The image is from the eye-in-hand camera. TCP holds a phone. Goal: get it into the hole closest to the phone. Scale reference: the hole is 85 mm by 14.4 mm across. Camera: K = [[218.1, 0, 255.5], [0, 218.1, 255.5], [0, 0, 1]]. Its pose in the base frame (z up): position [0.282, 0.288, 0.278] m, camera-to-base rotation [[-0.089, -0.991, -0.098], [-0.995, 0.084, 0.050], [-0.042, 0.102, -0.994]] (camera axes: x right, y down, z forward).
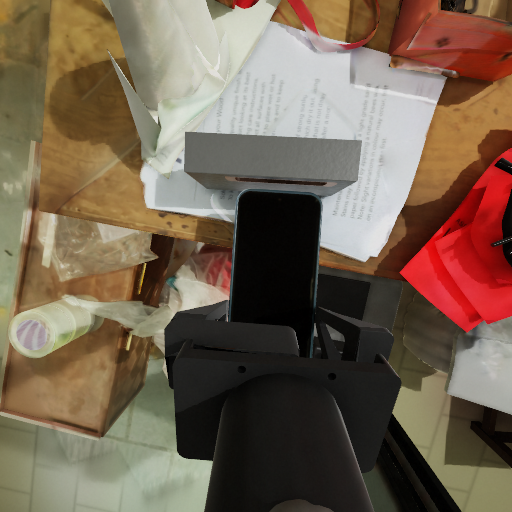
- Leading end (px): (279, 191)
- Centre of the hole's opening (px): (280, 181)
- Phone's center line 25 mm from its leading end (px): (277, 217)
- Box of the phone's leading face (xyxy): [245, 187, 314, 194]
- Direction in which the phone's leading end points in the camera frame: [0.07, -1.00, -0.01]
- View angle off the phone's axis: 74 degrees
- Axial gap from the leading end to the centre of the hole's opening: 8.6 mm
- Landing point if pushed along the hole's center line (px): (280, 181)
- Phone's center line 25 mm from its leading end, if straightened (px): (277, 217)
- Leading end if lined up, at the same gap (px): (279, 191)

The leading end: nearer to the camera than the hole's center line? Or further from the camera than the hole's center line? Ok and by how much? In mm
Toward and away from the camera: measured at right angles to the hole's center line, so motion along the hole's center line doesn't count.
Can't tell exactly from this view: probably between 6.0 mm nearer and 11.0 mm further. I'd look again from closer, or from another side.

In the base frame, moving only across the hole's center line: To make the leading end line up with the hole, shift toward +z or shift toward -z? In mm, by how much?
Hard to tell from this view: somewhere between 11.0 mm -z and 5.0 mm +z. I'd look again from closer, or from another side.

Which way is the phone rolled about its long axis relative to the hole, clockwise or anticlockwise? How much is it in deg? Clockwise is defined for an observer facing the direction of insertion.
1 degree clockwise

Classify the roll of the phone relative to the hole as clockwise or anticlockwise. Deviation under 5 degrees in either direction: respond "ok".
ok

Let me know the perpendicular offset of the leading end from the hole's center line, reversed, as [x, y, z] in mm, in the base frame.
[0.0, 0.1, -0.2]

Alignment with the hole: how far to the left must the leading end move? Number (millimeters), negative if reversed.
0.1

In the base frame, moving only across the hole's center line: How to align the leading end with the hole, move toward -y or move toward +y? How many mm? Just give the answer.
0.1 mm +y

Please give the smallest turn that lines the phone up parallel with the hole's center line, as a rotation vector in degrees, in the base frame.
[-1, -5, 0]

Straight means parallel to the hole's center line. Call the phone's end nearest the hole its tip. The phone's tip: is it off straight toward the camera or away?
Away, by 5°.

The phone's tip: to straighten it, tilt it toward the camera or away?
Toward, by 5°.
